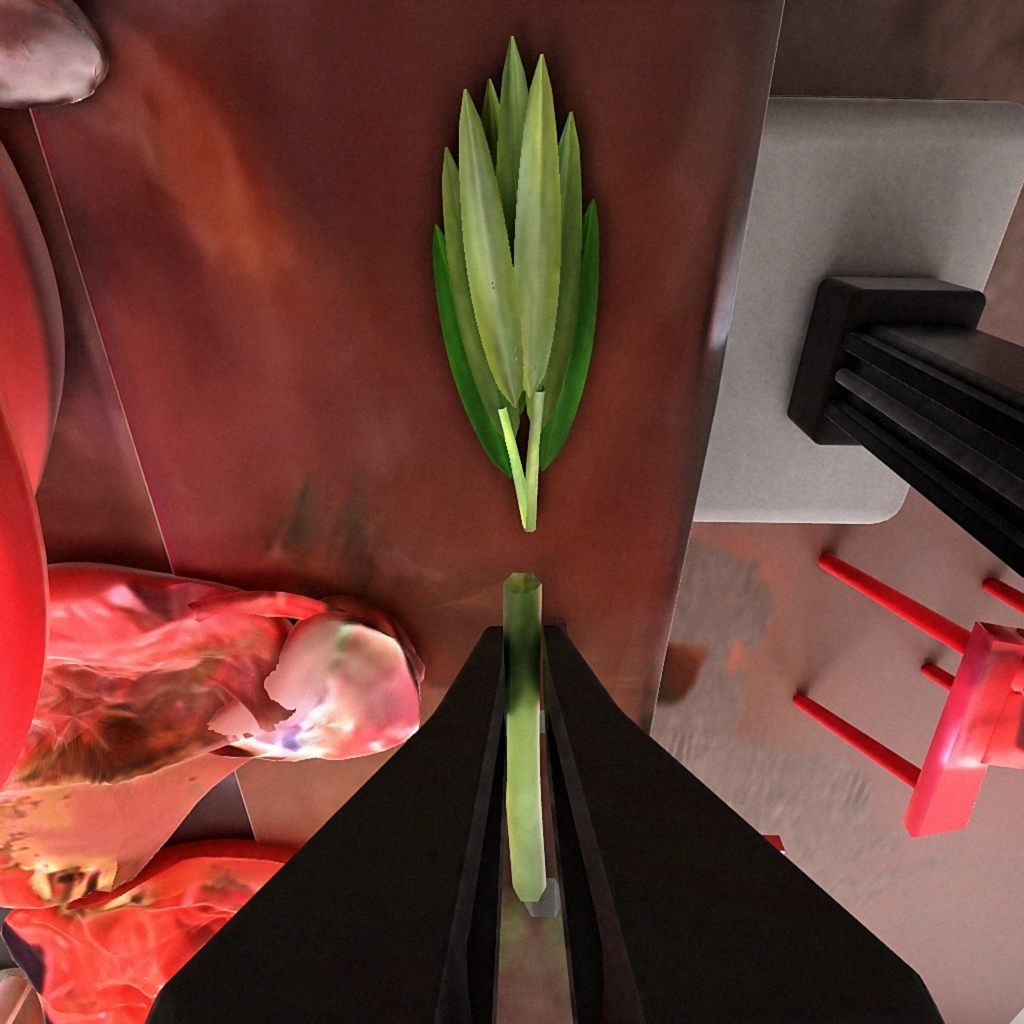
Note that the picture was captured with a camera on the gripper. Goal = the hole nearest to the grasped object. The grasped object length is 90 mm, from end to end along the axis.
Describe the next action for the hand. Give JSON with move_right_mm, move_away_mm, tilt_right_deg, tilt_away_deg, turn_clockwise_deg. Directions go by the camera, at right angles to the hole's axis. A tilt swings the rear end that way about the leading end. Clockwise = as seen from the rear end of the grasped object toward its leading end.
{"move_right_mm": 3.3, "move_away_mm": 1.6, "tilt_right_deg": 0, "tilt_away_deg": 1, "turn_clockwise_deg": 0}

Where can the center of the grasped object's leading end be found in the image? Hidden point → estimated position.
(529, 886)

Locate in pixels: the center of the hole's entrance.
(543, 897)

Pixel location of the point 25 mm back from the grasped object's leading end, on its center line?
(527, 822)

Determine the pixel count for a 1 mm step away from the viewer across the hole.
4.2

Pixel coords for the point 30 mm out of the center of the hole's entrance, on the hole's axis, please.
(541, 821)

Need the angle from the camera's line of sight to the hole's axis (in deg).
28

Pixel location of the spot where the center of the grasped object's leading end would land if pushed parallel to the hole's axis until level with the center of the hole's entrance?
(530, 904)
